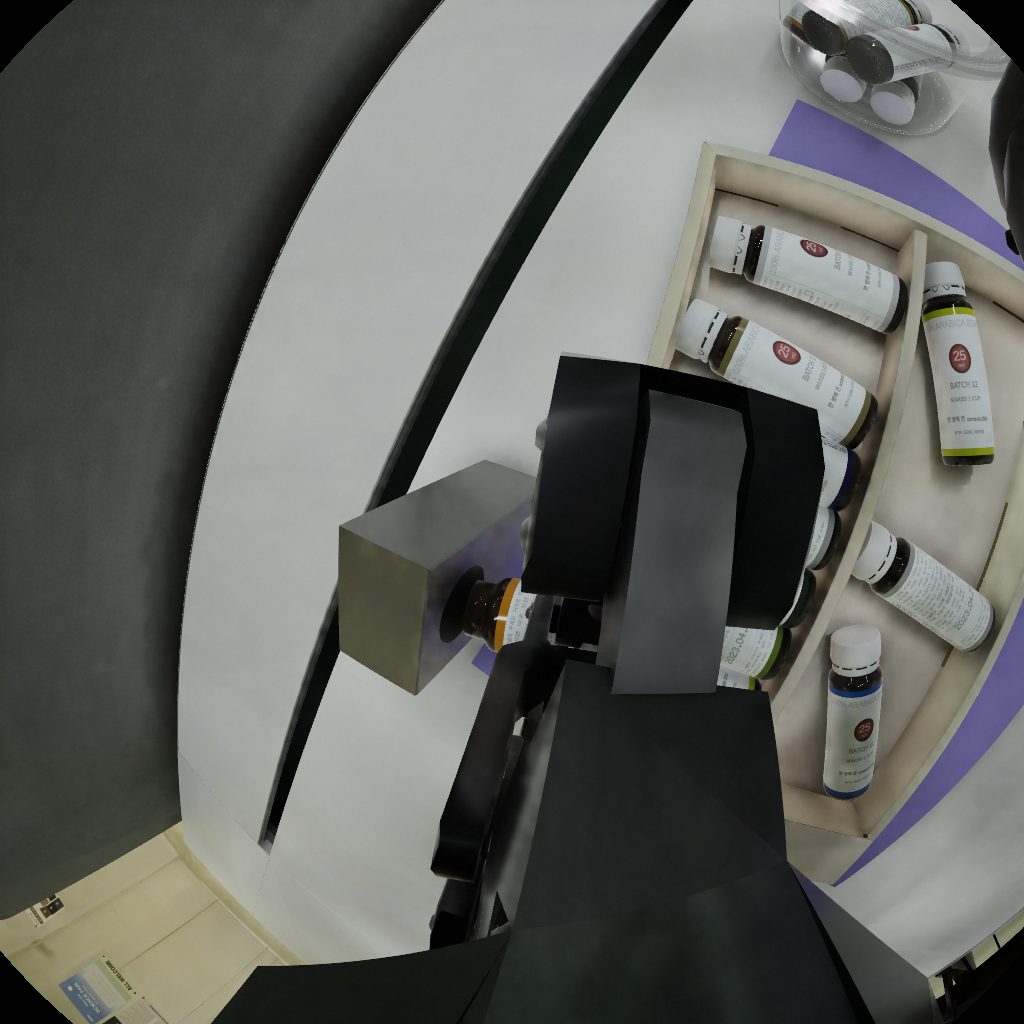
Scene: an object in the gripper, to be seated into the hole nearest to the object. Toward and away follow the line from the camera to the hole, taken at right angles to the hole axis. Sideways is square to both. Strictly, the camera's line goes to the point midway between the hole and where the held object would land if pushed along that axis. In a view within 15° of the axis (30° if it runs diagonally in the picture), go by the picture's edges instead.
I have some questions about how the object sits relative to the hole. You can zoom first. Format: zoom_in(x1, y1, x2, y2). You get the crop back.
zoom_in(410, 520, 570, 680)
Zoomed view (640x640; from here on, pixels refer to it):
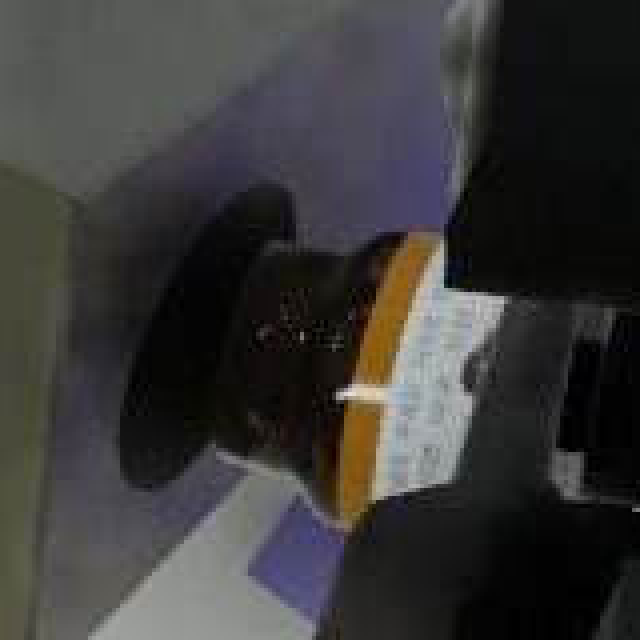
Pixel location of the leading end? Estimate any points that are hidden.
(253, 351)
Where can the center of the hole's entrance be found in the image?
(211, 338)
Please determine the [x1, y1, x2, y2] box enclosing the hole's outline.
[118, 180, 296, 491]
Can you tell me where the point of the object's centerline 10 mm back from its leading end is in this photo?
(374, 379)
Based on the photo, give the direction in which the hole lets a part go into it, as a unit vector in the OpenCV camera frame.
[-0.89, -0.34, 0.32]
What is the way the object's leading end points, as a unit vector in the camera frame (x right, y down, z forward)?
[-0.96, -0.17, 0.22]
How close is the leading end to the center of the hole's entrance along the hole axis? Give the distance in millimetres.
2.8 mm
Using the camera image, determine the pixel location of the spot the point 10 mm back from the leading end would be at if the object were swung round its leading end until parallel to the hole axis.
(364, 402)
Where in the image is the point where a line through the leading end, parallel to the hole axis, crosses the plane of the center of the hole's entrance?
(223, 337)
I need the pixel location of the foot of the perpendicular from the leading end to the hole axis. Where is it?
(242, 352)
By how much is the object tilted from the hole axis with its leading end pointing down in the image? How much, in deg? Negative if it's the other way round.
+11
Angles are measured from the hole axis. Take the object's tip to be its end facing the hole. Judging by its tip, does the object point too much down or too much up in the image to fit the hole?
down
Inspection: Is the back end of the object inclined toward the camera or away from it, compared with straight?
The back end is inclined 3° away from the camera.
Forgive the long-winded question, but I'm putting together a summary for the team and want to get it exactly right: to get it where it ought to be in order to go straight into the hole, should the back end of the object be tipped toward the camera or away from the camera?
Toward
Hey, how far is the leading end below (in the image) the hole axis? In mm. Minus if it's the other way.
-0.5
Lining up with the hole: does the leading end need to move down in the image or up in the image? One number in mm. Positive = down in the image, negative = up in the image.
+0.5
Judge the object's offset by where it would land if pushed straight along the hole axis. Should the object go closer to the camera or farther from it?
Closer
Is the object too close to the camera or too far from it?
Too far
